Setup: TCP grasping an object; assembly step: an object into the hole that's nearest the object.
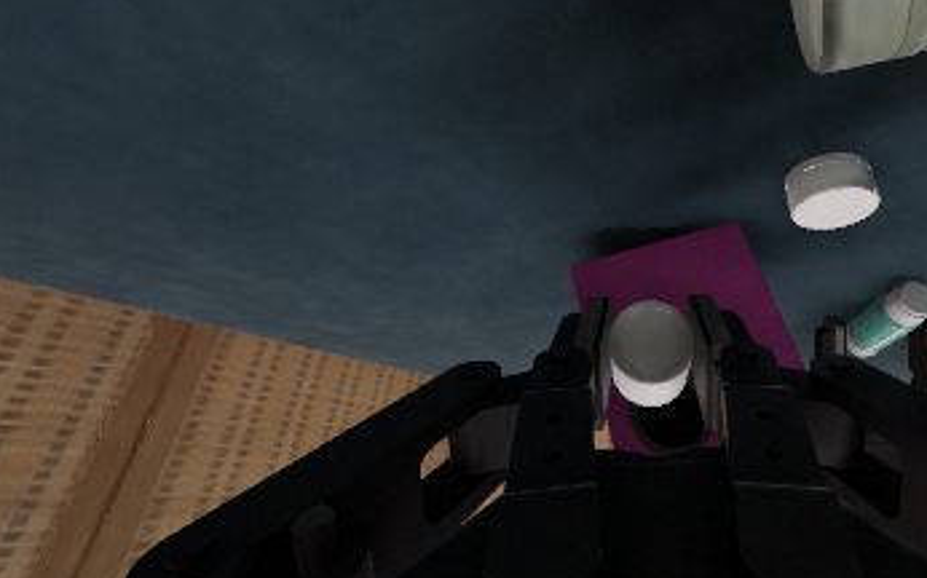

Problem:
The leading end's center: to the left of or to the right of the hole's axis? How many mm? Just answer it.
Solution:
Left, 8 mm

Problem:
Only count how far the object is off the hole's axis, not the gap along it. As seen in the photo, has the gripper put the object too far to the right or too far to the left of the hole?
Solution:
It has put it too far to the left.

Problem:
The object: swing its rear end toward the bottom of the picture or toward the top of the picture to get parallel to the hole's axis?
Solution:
Down

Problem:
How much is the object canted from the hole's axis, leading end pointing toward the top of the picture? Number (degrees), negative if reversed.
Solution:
-5

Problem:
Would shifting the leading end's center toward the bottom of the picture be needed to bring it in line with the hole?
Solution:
Yes
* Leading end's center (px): (650, 366)
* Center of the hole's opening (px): (672, 408)
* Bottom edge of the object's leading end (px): (650, 406)
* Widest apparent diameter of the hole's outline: 77 px
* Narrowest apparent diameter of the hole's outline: 72 px
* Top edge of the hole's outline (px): (671, 370)
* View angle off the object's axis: 17°
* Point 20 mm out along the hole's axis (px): (675, 398)
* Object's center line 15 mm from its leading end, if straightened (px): (650, 355)
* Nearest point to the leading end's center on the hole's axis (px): (675, 397)
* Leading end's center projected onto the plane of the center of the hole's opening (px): (649, 380)
